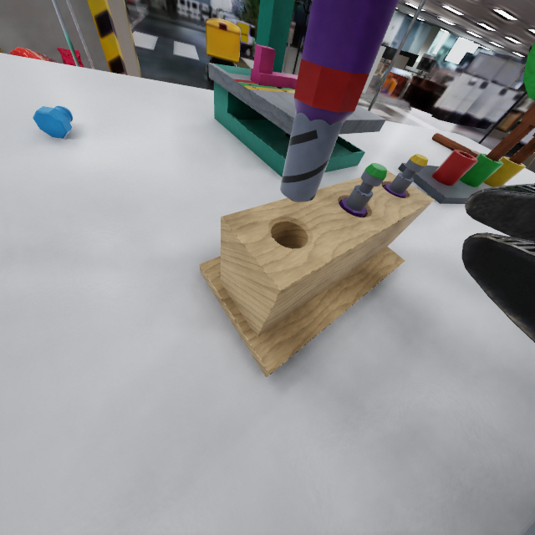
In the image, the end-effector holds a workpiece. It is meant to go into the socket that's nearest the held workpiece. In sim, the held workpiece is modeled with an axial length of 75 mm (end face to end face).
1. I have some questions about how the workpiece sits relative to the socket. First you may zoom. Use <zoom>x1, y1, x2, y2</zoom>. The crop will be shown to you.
<zoom>150, 20, 450, 320</zoom>
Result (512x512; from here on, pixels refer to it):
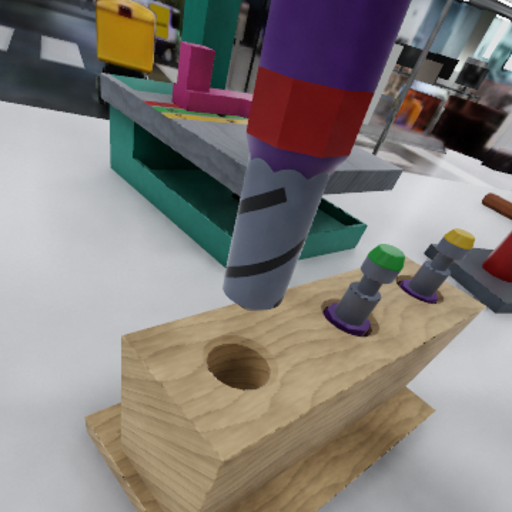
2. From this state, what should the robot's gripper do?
Tilt the workpiece's upper end 3° right, pivoting on its bottom. Move the workpiece 2.7 mm right and 3.7 mm farther from the camera. Then slide it straight in.
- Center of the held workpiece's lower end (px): (249, 304)
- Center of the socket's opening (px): (240, 361)
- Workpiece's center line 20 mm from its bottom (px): (282, 189)
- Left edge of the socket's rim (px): (206, 348)
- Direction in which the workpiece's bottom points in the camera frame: [-0.14, 0.59, 0.79]
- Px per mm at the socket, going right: 4.0
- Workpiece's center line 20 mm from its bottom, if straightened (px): (289, 190)
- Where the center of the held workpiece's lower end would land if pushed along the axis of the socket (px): (227, 366)
